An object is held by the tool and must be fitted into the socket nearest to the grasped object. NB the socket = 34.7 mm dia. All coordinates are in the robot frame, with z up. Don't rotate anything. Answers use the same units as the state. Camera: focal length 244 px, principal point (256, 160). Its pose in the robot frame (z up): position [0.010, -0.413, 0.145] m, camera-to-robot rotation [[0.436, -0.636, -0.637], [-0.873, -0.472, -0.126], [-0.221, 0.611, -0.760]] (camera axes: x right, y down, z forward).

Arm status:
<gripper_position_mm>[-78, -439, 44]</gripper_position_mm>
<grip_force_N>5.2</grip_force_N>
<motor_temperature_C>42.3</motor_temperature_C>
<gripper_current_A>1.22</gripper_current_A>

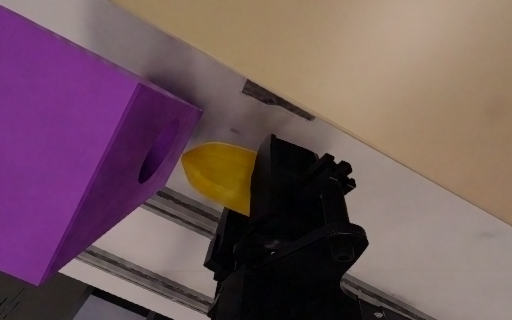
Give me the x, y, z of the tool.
[-78, -439, 44]
